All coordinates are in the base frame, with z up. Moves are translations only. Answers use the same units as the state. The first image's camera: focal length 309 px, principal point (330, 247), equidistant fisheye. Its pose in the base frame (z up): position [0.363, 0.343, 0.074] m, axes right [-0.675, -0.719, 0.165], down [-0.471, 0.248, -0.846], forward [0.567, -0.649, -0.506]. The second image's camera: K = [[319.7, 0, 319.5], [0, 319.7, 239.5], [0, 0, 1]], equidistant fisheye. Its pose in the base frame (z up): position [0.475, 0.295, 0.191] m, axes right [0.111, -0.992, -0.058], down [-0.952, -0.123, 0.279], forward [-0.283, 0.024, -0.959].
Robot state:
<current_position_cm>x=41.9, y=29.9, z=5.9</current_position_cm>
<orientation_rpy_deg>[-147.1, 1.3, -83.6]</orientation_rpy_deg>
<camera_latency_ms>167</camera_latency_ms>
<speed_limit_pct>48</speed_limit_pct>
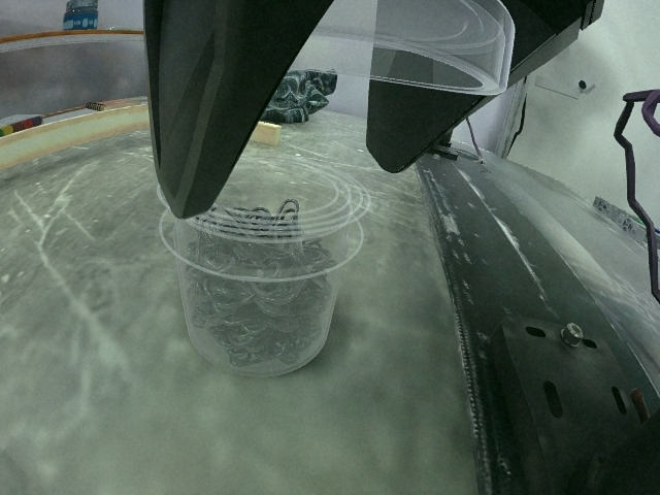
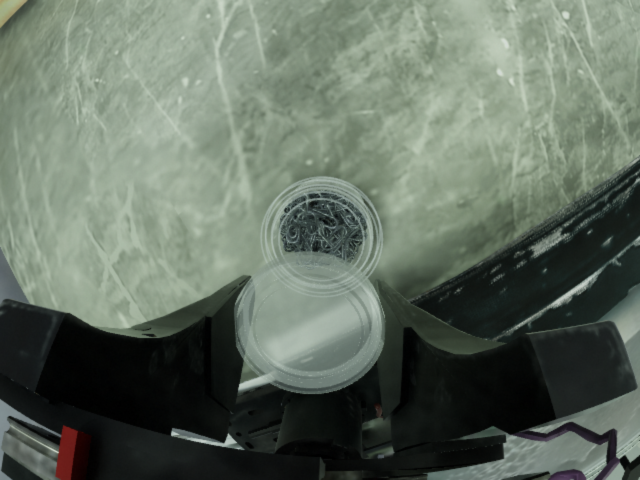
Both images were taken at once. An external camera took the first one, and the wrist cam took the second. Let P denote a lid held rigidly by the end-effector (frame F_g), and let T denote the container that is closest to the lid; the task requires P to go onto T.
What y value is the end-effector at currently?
29.9 cm
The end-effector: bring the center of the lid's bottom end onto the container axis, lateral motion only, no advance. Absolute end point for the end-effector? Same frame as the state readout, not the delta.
x=44.3, y=29.9, z=5.9
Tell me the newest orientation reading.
[-147.1, 1.3, -83.6]
